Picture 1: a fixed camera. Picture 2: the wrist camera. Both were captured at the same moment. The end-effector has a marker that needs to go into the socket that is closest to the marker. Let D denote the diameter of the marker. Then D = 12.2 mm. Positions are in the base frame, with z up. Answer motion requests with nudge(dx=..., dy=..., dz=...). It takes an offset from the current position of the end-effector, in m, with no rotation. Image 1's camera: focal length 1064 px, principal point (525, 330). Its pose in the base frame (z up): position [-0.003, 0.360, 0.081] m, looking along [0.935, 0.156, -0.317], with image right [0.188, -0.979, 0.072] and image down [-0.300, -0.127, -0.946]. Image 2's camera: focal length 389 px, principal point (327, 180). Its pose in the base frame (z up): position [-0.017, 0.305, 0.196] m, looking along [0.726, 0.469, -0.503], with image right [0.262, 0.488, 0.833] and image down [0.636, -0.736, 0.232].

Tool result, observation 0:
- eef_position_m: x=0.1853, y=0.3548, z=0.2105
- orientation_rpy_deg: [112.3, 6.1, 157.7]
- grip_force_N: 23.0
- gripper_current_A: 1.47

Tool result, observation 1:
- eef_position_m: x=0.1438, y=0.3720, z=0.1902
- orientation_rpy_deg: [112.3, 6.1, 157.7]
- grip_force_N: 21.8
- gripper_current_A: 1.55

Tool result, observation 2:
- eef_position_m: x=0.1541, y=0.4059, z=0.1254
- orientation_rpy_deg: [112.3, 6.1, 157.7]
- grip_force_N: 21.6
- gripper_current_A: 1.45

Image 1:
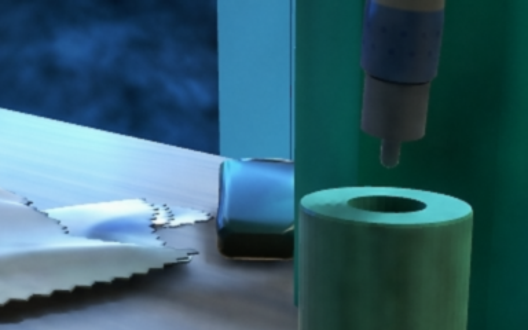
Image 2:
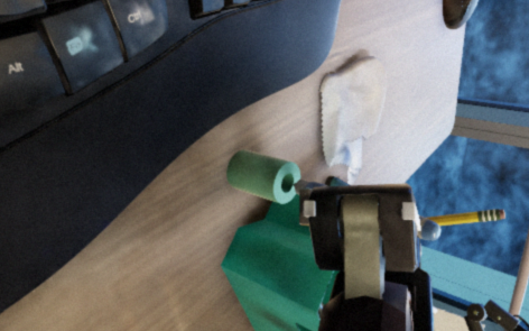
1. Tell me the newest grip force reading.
21.6 N
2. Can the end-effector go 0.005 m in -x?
nudge(dx=-0.0050, dy=0.0000, dz=0.0000)
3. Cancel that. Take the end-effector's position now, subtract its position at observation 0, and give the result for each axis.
x=-0.0312, y=0.0511, z=-0.0851
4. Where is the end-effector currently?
x=0.1541, y=0.4059, z=0.1254
